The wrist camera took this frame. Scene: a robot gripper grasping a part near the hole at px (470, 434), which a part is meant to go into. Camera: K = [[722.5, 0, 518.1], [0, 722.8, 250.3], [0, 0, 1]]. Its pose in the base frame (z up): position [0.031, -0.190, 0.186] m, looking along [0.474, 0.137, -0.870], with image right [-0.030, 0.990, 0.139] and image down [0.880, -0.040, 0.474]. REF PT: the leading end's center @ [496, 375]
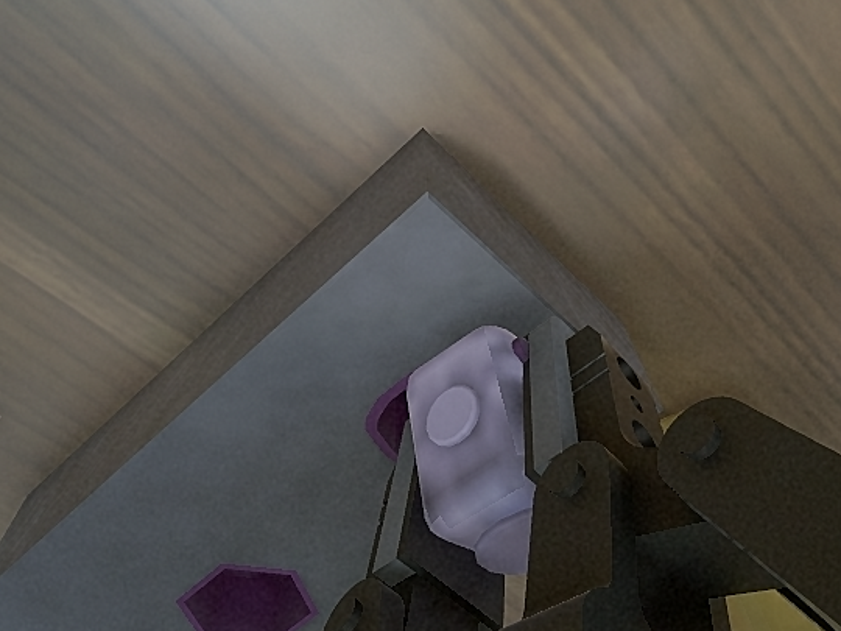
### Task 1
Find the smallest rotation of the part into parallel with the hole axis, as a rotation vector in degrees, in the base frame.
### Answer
[5, -13, 0]
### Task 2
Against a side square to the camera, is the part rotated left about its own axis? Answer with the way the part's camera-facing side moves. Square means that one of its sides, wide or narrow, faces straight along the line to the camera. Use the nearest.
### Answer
yes
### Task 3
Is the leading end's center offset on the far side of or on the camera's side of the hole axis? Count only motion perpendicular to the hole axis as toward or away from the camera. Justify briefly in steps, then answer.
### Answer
Leading end at [496, 375], hole at [470, 434]
Gap along the axis ≈ 13.6 mm
Pushed straight in, it lands at [489, 334]
Its miss has a component of 94.8 px towards the camera
Scale that way ≈ 3.65 px/mm
Offset = 94.8 / 3.65 = 26.0 mm
=> camera's side
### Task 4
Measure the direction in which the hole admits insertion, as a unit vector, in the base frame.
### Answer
[0.00, 0.00, -1.00]
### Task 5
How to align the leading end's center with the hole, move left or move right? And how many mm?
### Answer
7.0 mm left
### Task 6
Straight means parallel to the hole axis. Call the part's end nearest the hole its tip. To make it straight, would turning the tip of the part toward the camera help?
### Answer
No
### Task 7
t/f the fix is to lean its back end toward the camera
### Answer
true
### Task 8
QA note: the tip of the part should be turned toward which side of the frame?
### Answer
Right
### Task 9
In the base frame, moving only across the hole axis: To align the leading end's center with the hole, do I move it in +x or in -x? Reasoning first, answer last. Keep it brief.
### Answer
Move right ≈ -7.0 mm, along [-0.12, 0.99, 0.00]
Move away from the camera ≈ 26.0 mm, along [0.99, 0.12, 0.00]
x: -7.0 × -0.12 + 26.0 × 0.99 = 26.6 mm
=> +x
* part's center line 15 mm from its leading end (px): [512, 442]
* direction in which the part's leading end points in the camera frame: [-0.21, -0.65, 0.73]
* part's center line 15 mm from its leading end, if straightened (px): [506, 429]
